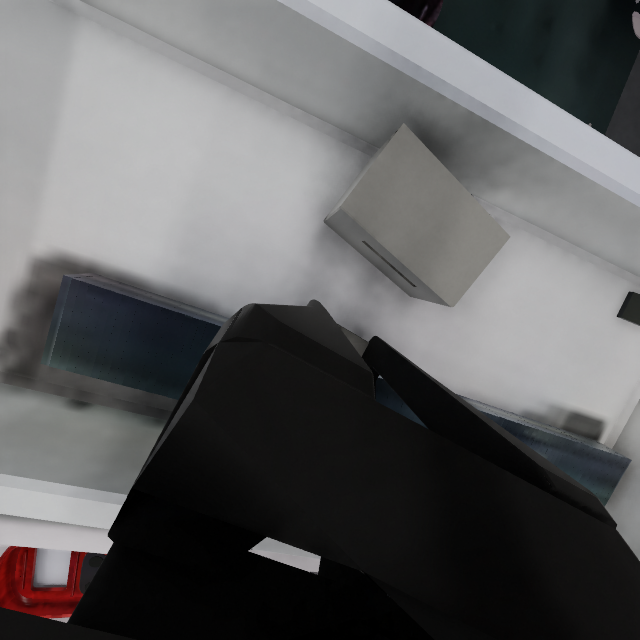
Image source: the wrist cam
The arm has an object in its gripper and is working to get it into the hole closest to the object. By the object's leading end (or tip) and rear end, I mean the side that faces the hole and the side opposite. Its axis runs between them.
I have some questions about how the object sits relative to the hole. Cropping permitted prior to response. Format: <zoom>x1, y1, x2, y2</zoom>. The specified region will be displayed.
<zoom>270, 210, 450, 390</zoom>
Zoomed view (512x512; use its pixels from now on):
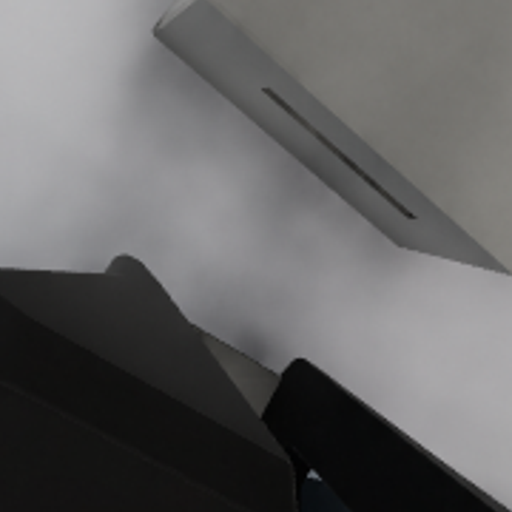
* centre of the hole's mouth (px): (340, 155)
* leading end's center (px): (201, 329)
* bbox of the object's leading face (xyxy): [118, 280, 285, 378]
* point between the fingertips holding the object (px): (193, 342)
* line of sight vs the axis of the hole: 77 degrees
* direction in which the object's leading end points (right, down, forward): [0.50, -0.86, 0.07]
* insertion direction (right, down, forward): [0.61, -0.79, -0.06]
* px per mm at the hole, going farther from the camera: 1.7
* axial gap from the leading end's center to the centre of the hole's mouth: 31.4 mm
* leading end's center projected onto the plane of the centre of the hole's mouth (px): (336, 157)
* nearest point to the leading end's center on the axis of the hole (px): (202, 331)
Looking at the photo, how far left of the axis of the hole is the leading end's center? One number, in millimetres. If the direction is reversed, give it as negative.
0.3
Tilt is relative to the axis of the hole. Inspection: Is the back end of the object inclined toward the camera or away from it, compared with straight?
The back end is inclined 7° toward the camera.
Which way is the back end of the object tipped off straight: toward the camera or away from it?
The back end is tipped toward the camera.
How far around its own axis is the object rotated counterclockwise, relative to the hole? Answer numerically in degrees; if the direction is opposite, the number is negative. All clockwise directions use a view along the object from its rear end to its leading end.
12
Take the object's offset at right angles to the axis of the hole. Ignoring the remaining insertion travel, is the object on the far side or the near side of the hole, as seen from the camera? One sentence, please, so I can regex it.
It is on the far side.
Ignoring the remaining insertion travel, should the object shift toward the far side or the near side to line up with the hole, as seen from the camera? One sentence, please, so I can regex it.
It should shift toward the near side.
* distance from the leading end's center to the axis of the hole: 2.5 mm
